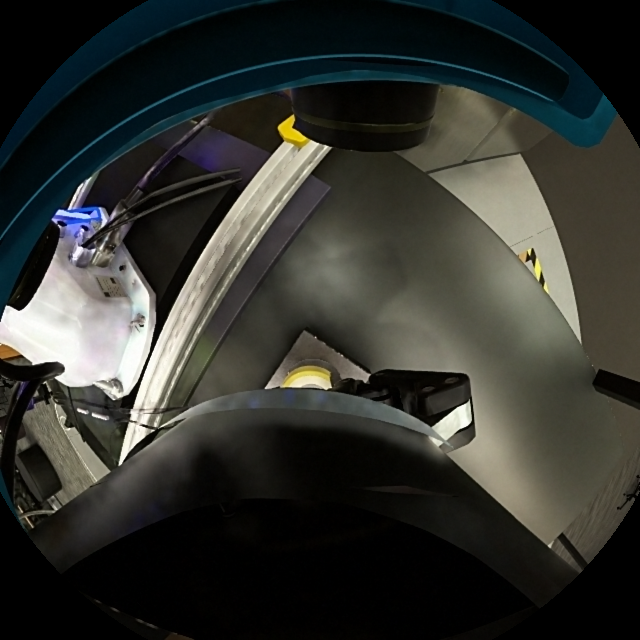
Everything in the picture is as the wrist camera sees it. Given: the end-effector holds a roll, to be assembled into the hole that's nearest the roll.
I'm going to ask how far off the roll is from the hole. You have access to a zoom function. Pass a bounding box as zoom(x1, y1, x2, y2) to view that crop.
zoom(250, 320, 370, 440)
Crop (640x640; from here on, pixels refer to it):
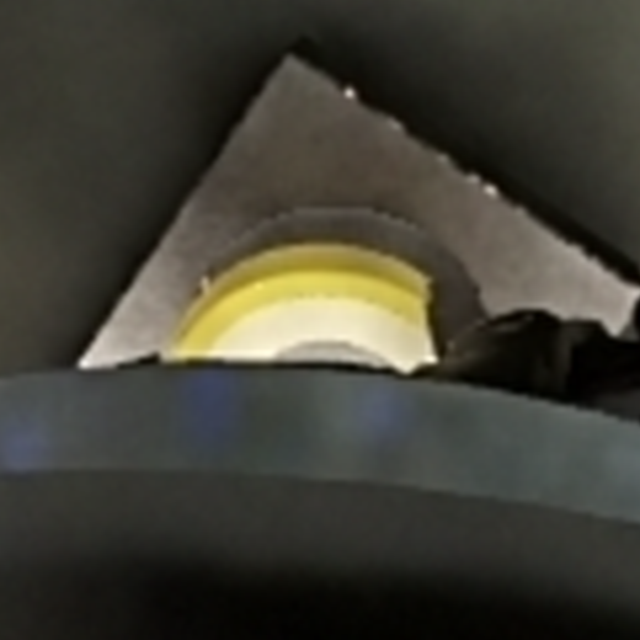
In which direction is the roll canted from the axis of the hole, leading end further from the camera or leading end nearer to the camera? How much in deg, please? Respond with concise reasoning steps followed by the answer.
Leading end at (328, 378)
10 mm back along its center line: (326, 405)
If it were straight, that would be at (319, 405)
The difference has a component of 2.4 px nearer to the camera
At about 6.9 px/mm, that's 2.4 / 6.9 = 0.3 mm
Its tail end leans asin(0.3 / 10) = 2° that way, so its leading end points further from the camera
So: 2 deg further
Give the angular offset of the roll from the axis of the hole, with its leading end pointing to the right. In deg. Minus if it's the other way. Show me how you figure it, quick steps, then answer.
Leading end at (328, 378)
10 mm back along its center line: (326, 405)
If it were straight, that would be at (319, 405)
The difference has a component of 5.8 px to the right
At about 7.62 px/mm, that's 5.8 / 7.62 = 0.8 mm
Its tail end leans asin(0.8 / 10) = 5° that way, so its leading end points to the left
So: -5
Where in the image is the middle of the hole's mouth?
(340, 342)
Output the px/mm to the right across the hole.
6.7
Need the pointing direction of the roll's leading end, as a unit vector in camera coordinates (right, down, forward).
[-0.01, -0.07, 1.00]
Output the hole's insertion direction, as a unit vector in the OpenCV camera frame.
[0.07, -0.08, 0.99]
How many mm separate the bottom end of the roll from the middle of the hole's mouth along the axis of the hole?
14.9 mm
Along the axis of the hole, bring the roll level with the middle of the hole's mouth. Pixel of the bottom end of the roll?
(338, 343)
